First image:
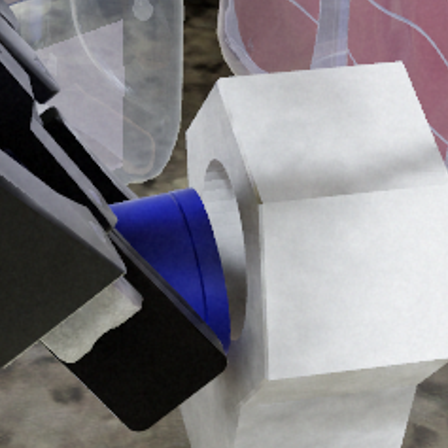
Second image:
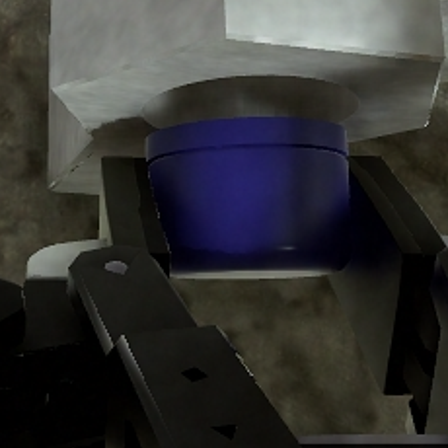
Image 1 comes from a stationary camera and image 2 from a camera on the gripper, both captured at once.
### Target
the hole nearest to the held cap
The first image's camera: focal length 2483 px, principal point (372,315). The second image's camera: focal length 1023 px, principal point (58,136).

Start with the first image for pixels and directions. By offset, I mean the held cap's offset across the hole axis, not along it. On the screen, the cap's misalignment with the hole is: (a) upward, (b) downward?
(b) downward

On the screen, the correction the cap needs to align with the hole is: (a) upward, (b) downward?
(a) upward

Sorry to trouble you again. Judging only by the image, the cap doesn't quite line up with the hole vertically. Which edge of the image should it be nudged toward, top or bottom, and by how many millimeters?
Top, 3.7 mm

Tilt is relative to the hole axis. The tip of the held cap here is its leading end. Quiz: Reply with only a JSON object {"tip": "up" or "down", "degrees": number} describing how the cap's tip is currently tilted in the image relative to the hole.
{"tip": "up", "degrees": 5}

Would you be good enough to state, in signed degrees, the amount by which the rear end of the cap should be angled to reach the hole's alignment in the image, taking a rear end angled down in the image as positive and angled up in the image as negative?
-5°

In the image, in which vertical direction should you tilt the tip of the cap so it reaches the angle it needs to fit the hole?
Down

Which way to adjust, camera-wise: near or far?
Near.

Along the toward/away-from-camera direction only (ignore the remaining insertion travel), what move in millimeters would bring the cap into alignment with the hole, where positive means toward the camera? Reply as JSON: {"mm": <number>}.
{"mm": 2.4}

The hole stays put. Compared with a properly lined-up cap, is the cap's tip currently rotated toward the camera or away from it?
The tip is rotated 2° toward the camera.
